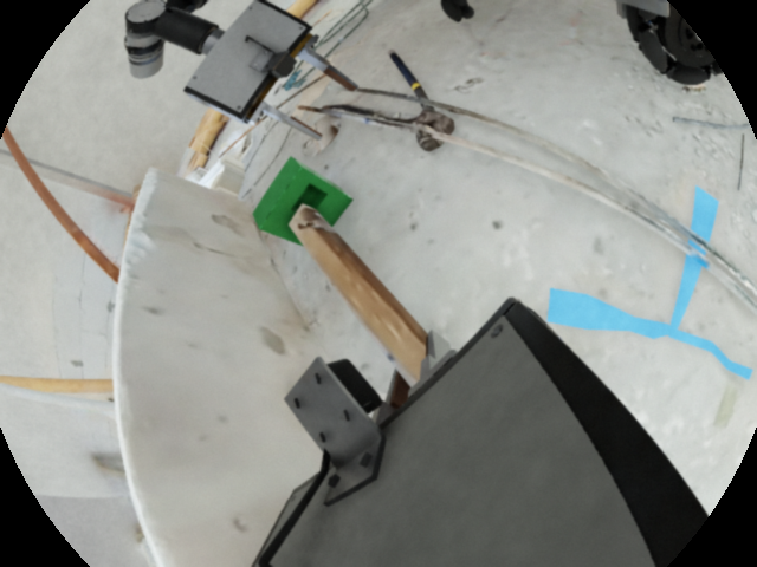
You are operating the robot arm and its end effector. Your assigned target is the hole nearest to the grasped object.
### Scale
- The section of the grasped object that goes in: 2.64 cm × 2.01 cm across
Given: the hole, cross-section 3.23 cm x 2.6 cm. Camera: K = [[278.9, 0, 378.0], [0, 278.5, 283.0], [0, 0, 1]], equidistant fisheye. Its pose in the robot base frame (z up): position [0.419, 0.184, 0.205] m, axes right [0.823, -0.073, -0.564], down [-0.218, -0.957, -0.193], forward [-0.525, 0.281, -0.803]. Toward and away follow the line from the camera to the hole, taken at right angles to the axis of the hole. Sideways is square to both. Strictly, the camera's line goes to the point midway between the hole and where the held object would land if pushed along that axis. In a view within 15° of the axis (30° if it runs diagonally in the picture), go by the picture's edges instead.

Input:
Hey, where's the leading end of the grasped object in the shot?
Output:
(302, 216)

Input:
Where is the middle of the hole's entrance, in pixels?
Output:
(309, 201)

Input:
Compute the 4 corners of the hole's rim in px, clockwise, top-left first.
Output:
(309, 183), (327, 194), (309, 218), (290, 209)

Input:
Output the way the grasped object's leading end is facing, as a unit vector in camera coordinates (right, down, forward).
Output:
[-0.56, -0.67, 0.49]

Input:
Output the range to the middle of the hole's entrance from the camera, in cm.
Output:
28.7 cm

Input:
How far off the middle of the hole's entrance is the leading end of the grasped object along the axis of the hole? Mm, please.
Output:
3.2 mm

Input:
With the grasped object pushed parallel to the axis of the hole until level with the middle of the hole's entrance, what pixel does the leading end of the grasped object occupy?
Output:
(301, 215)

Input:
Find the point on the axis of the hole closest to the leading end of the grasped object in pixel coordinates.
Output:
(310, 203)

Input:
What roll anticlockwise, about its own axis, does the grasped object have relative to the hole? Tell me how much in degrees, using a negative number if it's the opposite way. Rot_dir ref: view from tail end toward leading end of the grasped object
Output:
+1.2

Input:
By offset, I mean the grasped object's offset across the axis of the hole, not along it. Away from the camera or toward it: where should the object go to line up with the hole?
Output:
Toward it

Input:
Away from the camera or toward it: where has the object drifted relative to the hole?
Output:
Away from it

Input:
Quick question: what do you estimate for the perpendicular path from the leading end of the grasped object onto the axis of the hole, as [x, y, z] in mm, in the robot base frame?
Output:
[13.6, 9.9, 1.4]

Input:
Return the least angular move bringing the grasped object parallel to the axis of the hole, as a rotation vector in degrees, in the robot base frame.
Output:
[-3, -2, 1]

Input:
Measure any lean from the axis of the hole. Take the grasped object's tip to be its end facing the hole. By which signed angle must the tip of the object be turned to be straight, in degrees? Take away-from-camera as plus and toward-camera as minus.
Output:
+3.4°

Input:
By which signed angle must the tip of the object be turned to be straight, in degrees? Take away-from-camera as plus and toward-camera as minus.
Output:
+3.4°

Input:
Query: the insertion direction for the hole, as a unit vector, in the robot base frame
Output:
[-0.59, 0.81, 0.00]
